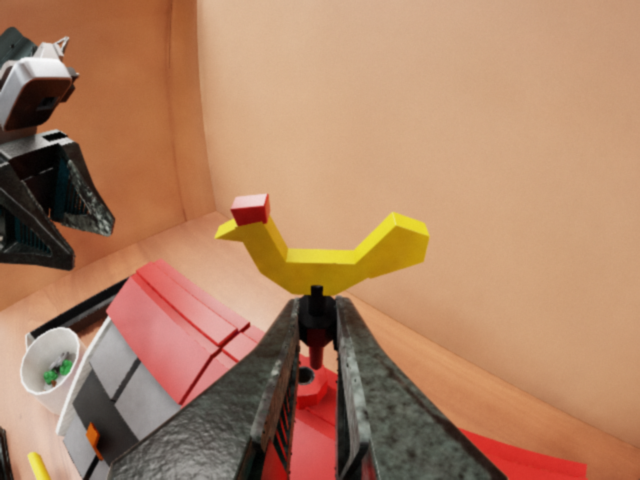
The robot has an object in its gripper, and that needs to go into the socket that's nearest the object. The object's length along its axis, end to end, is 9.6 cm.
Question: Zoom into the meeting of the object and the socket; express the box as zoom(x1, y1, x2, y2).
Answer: zoom(280, 310, 380, 410)
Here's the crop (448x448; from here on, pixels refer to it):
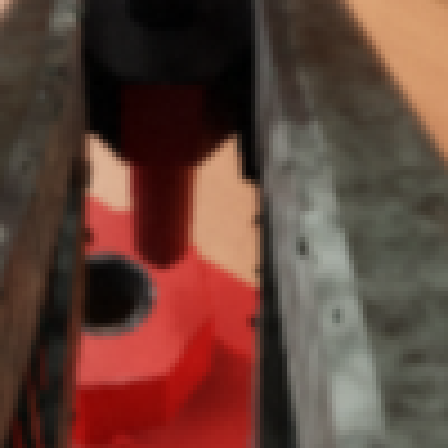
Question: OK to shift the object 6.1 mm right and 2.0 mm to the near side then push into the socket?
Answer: No. That move goes the wrong way. Swing the object's top 11° to the far side, pivoting on its leading end. Shift the object 6.1 mm left and 2.0 mm to the near side. Then guide it straight in.
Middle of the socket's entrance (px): (105, 294)
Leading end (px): (161, 260)
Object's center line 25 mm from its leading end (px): (162, 165)
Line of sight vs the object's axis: 20°
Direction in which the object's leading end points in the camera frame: [-0.02, 0.72, 0.69]
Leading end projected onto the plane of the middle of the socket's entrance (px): (161, 277)
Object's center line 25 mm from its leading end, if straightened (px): (162, 121)
